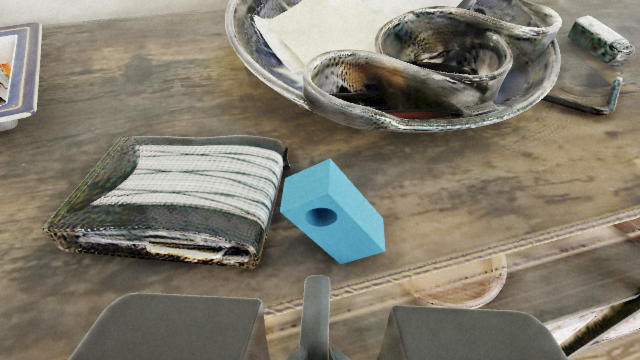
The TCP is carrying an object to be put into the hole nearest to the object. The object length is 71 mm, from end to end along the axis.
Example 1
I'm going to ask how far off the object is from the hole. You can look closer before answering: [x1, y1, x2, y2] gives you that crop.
[210, 140, 430, 360]
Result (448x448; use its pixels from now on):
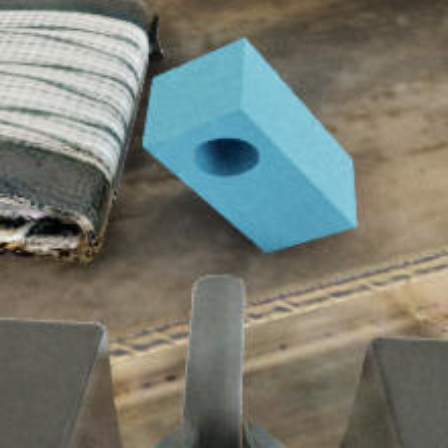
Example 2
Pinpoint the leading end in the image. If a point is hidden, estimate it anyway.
[219, 280]
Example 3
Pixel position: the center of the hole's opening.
[225, 157]
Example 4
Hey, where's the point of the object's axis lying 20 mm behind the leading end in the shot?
[214, 376]
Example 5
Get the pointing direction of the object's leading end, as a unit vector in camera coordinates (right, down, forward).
[0.05, -0.83, 0.55]
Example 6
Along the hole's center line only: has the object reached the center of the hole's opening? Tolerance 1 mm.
no
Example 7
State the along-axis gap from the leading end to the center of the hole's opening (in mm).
28.2
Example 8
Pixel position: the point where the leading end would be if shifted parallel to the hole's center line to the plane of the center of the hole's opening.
[226, 174]
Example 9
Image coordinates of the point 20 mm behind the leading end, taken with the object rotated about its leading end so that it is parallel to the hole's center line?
[213, 370]
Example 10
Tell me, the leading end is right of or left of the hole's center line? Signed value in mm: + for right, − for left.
0.4
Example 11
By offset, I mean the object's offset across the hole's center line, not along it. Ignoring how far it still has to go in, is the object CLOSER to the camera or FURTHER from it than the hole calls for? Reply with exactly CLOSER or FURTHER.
FURTHER
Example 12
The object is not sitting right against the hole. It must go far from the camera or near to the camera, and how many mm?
Near to the camera, by 6.7 mm.
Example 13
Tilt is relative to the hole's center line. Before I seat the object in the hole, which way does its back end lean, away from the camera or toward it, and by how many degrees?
Away from the camera, by 9 degrees.
